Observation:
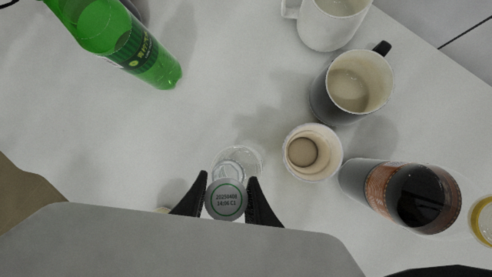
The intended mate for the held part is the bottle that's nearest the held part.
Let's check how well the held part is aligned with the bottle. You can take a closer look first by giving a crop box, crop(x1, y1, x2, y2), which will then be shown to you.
crop(190, 130, 290, 230)
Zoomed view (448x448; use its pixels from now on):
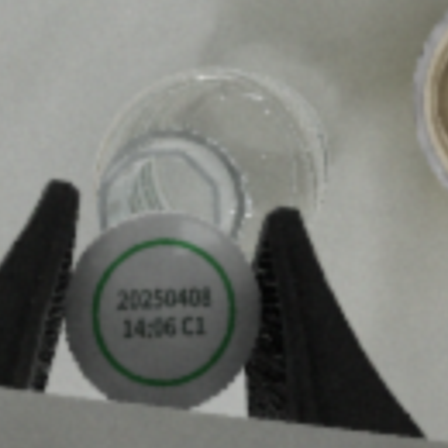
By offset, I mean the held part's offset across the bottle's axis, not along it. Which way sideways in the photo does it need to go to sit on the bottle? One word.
left
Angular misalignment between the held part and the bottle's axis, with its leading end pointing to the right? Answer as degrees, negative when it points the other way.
-13
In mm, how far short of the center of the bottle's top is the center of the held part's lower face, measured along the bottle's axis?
Can't tell exactly from nearly end-on: probably 21 to 43 mm. A look from the side would settle it.
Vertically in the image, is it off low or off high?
Low
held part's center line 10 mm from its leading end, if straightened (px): [148, 317]
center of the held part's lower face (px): [160, 304]
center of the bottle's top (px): [159, 211]
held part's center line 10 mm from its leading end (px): [163, 309]
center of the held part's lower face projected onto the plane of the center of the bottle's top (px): [187, 273]
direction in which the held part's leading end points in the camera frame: [-0.13, 0.17, 0.98]
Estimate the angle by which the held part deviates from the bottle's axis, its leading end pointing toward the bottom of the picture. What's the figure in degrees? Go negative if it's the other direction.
7
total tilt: 15°
